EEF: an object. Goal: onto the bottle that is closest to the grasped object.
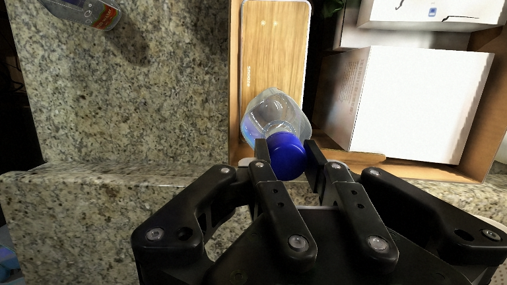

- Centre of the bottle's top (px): [280, 144]
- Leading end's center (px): [281, 150]
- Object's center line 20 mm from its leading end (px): [286, 162]
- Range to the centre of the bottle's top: 19.1 cm
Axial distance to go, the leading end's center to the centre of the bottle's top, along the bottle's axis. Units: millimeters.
Hard to tell from this far: probably 5 to 25 mm. A closer look would settle it.
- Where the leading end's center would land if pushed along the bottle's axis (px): [280, 144]
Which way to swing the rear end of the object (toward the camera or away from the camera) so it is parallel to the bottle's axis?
Toward
